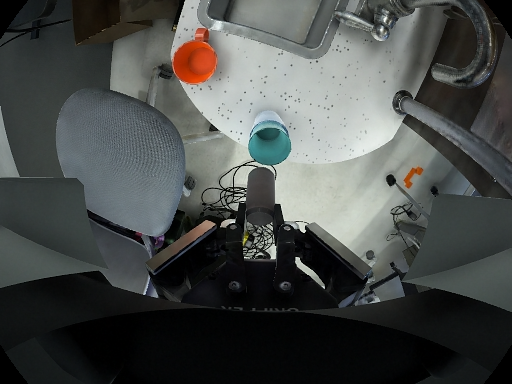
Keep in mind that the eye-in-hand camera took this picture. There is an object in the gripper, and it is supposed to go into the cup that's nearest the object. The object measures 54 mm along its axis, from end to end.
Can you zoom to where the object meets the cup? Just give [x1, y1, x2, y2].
[180, 120, 320, 260]
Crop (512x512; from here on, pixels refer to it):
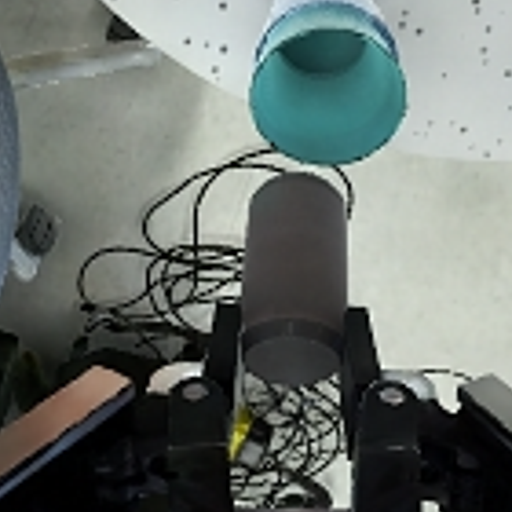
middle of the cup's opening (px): (328, 100)
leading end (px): (298, 201)
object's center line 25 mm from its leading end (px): (295, 269)
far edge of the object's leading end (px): (300, 229)
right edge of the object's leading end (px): (341, 200)
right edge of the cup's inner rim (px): (403, 97)
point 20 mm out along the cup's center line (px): (331, 131)
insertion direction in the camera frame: [0.02, -0.62, 0.79]
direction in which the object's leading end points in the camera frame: [0.05, -0.78, 0.63]
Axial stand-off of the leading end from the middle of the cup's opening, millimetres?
Hard to tell at this size: probably 15 to 39 mm. A closer look would settle it.
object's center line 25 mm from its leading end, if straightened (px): (298, 254)
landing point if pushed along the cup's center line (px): (297, 154)
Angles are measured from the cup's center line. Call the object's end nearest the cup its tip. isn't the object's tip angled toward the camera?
yes
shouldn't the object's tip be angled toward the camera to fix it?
no
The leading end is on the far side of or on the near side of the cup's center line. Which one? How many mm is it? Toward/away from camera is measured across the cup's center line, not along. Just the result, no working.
18.2 mm to the far side
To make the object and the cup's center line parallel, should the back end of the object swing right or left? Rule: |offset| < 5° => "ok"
ok
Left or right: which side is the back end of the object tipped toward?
Left
